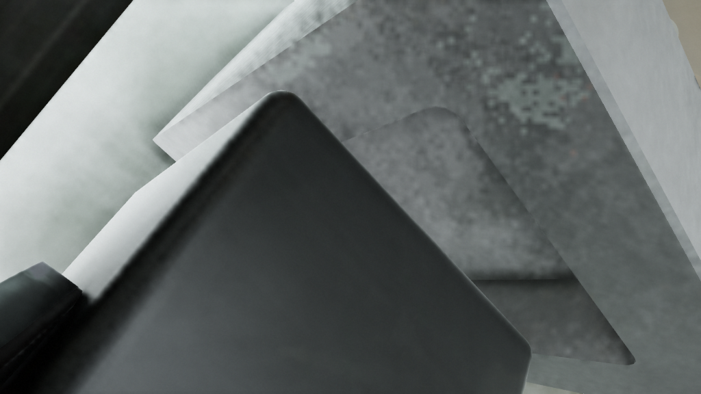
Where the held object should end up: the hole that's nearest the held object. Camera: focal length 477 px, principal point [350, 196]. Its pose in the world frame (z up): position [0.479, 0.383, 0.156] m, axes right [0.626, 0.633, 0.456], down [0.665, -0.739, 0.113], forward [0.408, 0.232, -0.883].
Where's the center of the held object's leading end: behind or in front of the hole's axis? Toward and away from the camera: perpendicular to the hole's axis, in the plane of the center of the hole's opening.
In front

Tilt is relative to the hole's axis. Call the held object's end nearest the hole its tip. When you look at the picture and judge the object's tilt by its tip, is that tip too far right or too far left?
The tip is too far left.

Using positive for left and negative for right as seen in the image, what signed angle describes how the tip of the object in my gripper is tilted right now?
3°

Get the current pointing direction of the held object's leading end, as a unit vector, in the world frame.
[-0.02, 0.93, -0.36]

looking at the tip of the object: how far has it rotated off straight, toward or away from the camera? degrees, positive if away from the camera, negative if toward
+3°

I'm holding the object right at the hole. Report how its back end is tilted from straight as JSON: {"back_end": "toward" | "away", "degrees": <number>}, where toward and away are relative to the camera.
{"back_end": "toward", "degrees": 3}

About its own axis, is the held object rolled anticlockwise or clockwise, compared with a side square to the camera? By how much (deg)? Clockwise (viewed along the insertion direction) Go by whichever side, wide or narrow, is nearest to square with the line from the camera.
Clockwise, 30°

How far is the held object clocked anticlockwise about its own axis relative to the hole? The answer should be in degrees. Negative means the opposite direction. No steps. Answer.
0

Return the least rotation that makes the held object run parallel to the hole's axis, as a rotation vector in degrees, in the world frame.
[4, 0, -1]

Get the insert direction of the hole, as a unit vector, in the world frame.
[0.00, 0.95, -0.30]

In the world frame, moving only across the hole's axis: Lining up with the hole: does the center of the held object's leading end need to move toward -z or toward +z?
+z
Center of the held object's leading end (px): [319, 255]
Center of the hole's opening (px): [417, 264]
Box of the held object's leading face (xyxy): [134, 78, 544, 351]
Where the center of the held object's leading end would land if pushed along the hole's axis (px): [343, 217]
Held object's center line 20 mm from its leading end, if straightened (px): [271, 332]
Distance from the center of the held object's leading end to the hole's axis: 20.8 mm
